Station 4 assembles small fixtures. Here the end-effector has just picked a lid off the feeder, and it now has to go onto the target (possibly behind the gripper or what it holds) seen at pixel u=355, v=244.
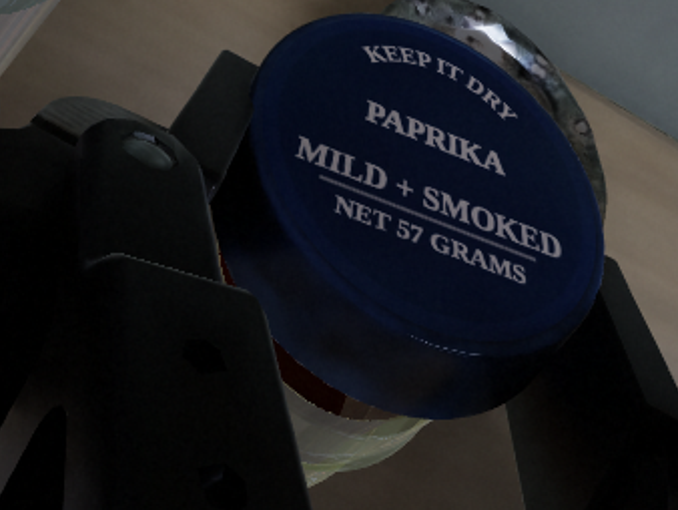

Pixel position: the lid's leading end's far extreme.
(494, 148)

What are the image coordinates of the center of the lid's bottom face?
(392, 216)

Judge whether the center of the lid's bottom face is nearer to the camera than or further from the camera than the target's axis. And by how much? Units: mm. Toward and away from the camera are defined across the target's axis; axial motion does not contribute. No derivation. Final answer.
further, 0.9 mm

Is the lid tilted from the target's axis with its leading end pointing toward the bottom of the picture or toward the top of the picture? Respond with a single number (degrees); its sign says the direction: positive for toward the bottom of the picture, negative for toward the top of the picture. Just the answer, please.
+14

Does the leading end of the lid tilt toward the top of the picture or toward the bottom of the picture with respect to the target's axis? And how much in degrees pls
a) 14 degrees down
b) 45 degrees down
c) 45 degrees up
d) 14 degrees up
a

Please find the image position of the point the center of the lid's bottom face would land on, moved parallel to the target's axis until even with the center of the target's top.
(359, 239)

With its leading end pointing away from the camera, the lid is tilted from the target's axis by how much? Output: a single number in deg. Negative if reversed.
0

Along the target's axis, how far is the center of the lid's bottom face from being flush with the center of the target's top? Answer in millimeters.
7.7 mm

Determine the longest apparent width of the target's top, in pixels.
361 px

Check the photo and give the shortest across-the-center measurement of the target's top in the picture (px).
263 px

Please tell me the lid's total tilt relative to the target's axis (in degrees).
14 degrees
